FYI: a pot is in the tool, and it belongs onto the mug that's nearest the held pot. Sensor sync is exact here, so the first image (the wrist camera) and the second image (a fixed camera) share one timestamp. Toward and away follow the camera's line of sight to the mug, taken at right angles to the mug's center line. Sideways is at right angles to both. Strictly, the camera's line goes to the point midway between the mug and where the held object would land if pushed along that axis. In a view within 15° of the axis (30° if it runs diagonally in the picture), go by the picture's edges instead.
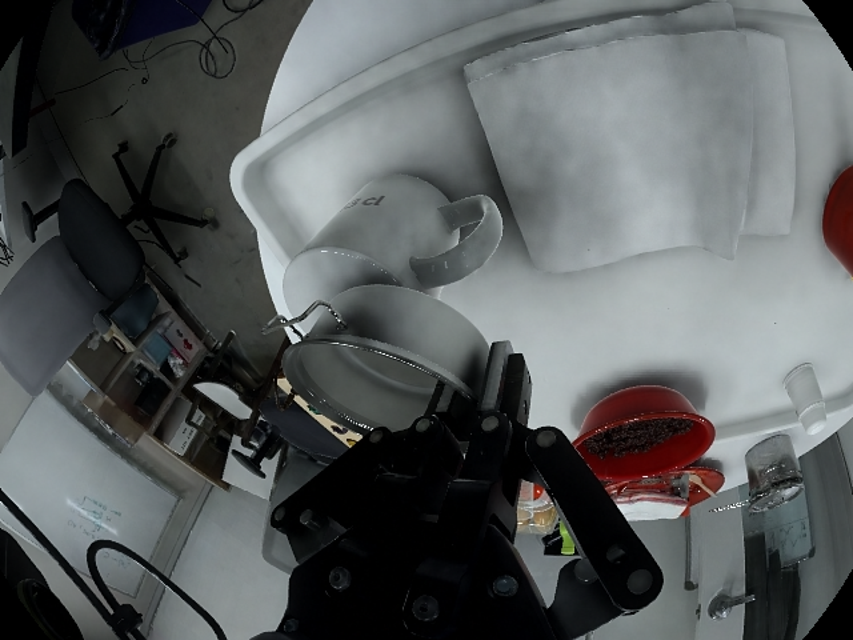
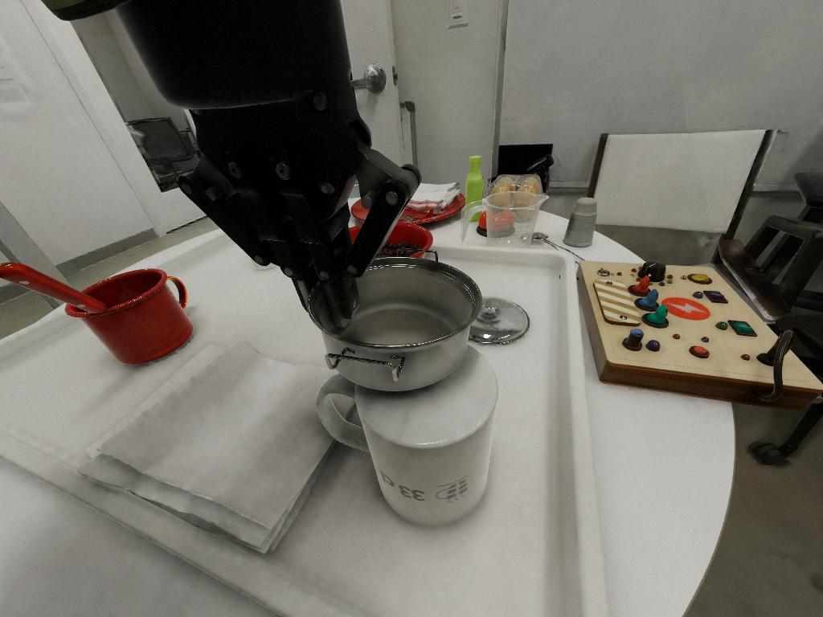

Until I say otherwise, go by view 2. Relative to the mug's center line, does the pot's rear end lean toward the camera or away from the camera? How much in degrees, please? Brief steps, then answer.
If it were straight, the pot would be seen about 48° from end-on
It's seen about 51° from end-on
Its rear end leans 51 - 48 = 3° away from the camera, so its leading end points toward the camera
=> away, 3°
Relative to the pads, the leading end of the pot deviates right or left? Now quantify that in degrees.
left, 2°
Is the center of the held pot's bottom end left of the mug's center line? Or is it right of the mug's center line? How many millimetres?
left, 14.2 mm
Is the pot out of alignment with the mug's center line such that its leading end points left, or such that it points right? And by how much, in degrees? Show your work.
Leading end at [397, 342]
30 mm back along its center line: [395, 303]
If it were straight, that would be at [391, 305]
The difference has a component of 4.2 px right
At about 1.67 px/mm, that's 4.2 / 1.67 = 2.5 mm
Its rear end leans asin(2.5 / 30) = 5° that way, so its leading end points left
=> left, 5°
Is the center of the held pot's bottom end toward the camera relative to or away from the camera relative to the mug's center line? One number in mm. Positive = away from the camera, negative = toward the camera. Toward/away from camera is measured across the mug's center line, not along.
30.8
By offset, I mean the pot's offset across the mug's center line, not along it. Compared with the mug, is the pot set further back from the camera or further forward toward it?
Further back
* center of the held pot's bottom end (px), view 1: [407, 345]
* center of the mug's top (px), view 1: [348, 316]
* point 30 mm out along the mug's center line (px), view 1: [323, 359]
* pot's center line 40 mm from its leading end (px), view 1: [380, 414]
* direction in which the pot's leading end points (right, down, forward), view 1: [0.27, -0.74, 0.62]
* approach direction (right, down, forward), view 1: [0.25, -0.68, 0.69]
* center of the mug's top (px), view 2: [425, 379]
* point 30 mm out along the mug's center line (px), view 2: [421, 341]
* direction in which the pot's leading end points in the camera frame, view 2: [0.00, 0.84, 0.55]
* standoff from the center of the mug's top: 3.6 mm
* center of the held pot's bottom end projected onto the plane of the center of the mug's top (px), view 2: [397, 346]
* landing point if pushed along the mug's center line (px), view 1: [409, 340]
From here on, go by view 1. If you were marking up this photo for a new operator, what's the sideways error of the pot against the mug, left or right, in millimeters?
Right, 33.6 mm
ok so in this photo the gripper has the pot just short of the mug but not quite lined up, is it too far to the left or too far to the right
too far to the right
